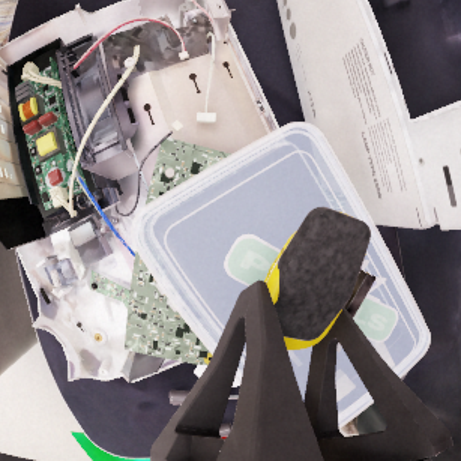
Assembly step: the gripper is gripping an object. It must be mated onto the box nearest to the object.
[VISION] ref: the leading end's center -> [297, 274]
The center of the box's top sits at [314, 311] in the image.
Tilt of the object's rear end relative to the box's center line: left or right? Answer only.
Right

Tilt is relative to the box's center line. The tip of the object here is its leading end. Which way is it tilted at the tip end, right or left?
left

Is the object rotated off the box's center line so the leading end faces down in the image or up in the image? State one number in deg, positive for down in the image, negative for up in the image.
-12

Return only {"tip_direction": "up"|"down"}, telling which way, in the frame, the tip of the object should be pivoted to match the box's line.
{"tip_direction": "down"}
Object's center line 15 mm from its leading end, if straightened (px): [309, 281]
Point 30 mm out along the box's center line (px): [343, 332]

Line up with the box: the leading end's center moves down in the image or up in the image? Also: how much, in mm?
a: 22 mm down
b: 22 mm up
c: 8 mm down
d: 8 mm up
a
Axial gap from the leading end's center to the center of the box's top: 8 mm
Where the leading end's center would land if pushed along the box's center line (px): [291, 271]
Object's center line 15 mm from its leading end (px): [313, 288]
